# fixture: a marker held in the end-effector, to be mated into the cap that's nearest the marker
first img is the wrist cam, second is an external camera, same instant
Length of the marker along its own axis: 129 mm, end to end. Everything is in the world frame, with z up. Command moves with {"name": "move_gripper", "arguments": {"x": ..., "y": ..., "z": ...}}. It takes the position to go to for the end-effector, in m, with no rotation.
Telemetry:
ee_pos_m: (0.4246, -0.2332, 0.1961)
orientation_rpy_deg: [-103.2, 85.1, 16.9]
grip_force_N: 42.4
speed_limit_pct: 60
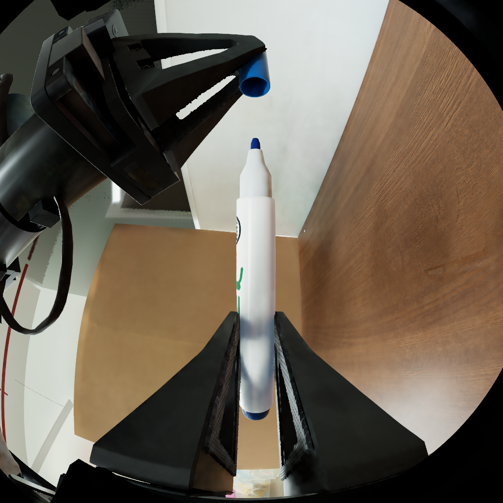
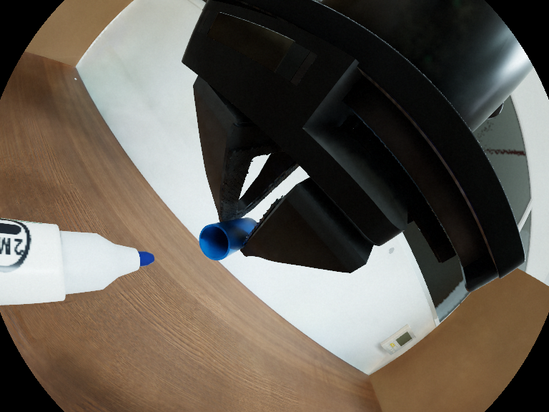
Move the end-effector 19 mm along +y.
{"name": "move_gripper", "arguments": {"x": 0.4246, "y": -0.2142, "z": 0.1961}}
